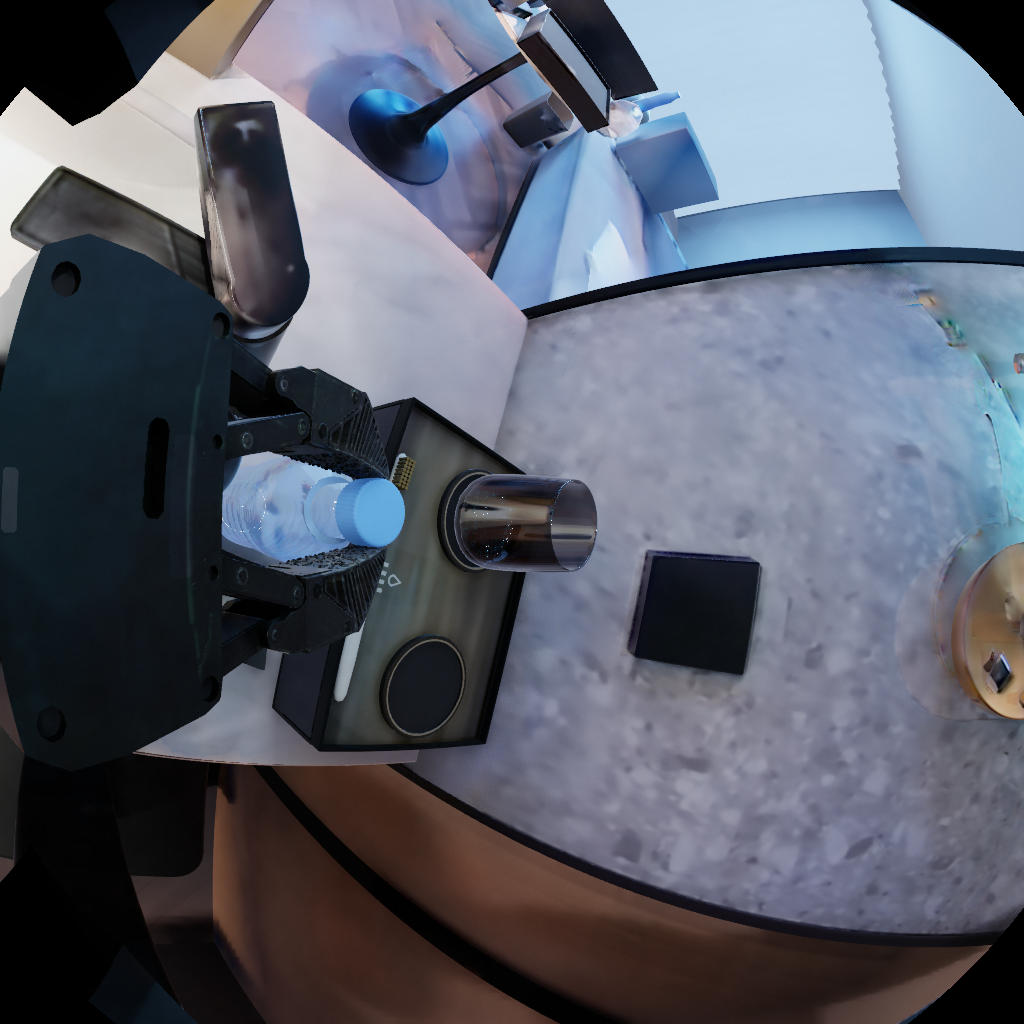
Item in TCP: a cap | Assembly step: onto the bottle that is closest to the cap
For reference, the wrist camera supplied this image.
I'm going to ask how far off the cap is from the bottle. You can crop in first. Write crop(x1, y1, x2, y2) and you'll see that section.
crop(270, 450, 400, 580)
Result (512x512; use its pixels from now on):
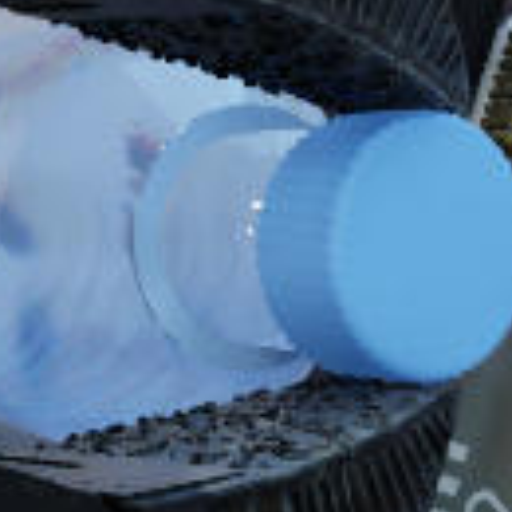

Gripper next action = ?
Swing the cap's tail end 6 degrees closer to the camera, pivoting on its leading end. Shift the cap 6.9 mm closer to the camera. Then slide it straight on.

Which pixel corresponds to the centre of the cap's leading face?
[361, 245]

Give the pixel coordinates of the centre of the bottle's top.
[295, 239]

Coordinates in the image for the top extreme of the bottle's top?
[300, 129]

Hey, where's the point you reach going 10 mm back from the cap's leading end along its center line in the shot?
[416, 246]

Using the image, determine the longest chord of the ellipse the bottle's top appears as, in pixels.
221

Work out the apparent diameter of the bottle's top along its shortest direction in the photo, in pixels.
186

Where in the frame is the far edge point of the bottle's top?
[386, 244]

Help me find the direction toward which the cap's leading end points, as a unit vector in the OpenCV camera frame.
[-0.84, -0.01, 0.54]

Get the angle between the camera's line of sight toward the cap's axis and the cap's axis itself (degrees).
38

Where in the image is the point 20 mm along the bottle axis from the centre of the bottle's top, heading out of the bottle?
[387, 243]

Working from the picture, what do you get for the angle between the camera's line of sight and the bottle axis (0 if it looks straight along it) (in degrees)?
30

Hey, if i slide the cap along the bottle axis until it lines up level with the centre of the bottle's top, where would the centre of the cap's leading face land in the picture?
[345, 244]
